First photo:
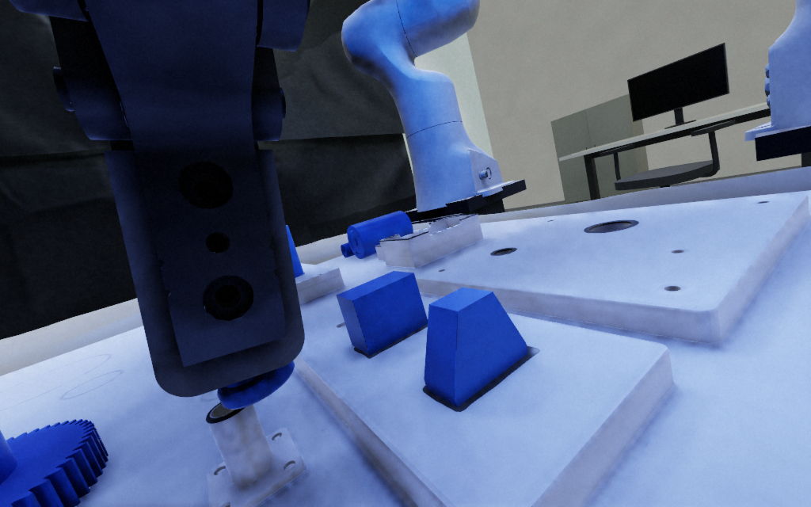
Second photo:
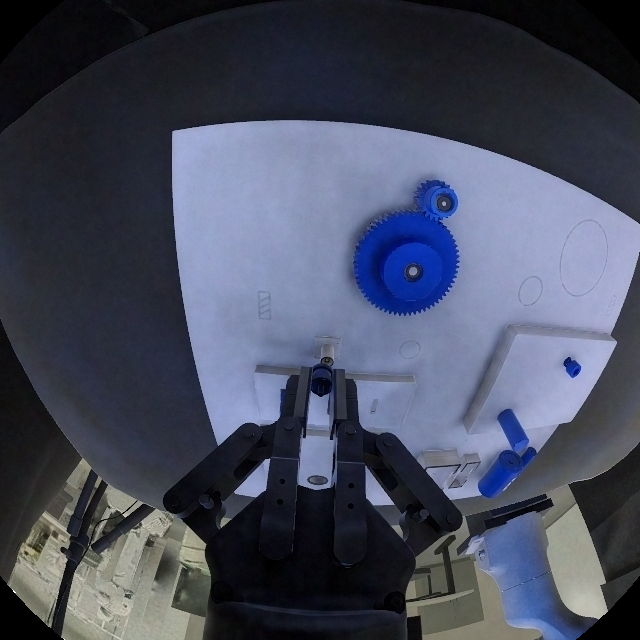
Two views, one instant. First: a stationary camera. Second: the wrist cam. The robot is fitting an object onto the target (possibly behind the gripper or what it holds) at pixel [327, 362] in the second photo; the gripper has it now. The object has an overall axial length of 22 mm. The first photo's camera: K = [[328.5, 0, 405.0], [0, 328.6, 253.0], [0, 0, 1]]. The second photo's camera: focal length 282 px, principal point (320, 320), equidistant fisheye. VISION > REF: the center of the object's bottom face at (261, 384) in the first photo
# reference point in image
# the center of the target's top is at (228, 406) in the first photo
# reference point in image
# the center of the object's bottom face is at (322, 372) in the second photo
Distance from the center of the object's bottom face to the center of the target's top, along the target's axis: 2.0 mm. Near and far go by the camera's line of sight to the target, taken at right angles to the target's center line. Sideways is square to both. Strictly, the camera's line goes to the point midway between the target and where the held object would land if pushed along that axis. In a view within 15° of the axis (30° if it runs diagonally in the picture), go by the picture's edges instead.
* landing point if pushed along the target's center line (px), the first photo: (264, 393)
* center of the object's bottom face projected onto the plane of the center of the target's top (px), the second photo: (322, 370)
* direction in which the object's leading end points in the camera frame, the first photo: [0.32, 0.92, 0.21]

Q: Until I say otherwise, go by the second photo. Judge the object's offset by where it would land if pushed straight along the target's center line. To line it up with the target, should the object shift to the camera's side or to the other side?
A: the camera's side

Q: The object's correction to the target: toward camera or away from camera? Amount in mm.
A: Toward camera, 6.7 mm.
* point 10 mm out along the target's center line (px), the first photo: (210, 362)

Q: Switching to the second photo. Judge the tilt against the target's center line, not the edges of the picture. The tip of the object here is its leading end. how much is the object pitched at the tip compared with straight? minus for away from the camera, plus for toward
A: -5°

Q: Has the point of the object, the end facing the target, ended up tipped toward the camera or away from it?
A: Away from it
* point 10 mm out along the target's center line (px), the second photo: (326, 372)
